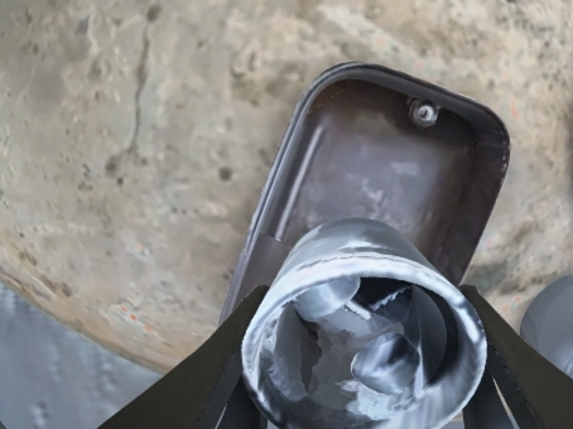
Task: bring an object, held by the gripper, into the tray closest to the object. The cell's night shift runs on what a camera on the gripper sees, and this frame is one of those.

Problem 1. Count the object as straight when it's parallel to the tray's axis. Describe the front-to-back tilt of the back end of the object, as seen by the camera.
Leaning toward the camera

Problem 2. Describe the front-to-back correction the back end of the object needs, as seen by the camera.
Leaning away from the camera

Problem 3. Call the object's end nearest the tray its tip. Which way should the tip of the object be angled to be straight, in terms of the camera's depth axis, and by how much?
Toward the camera, 11°

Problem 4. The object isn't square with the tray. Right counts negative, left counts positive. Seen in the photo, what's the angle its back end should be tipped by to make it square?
-5°

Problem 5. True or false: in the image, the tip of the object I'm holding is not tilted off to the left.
True

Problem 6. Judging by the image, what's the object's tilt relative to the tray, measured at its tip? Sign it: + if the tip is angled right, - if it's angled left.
5°
